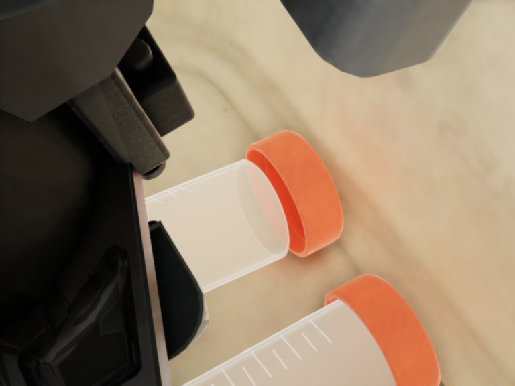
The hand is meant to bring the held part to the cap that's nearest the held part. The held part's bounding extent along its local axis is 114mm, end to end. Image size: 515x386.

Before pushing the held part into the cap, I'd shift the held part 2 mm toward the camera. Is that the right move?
Not yet. Tilt the held part's rear end 3 deg down in the image and 7 deg away from the camera, pivoting on its leading end. Then make that move, and slide it straight in.
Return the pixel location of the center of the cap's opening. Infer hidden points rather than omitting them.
(275, 201)
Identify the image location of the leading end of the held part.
(260, 209)
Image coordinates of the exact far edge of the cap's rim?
(261, 208)
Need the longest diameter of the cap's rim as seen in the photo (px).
114 px
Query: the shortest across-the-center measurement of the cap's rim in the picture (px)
32 px
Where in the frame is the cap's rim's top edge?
(249, 150)
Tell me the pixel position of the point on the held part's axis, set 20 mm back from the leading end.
(197, 235)
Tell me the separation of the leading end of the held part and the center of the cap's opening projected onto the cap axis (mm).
4 mm
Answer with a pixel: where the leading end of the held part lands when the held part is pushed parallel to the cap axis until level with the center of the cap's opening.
(273, 203)
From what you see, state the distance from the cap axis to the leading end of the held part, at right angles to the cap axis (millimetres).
2 mm
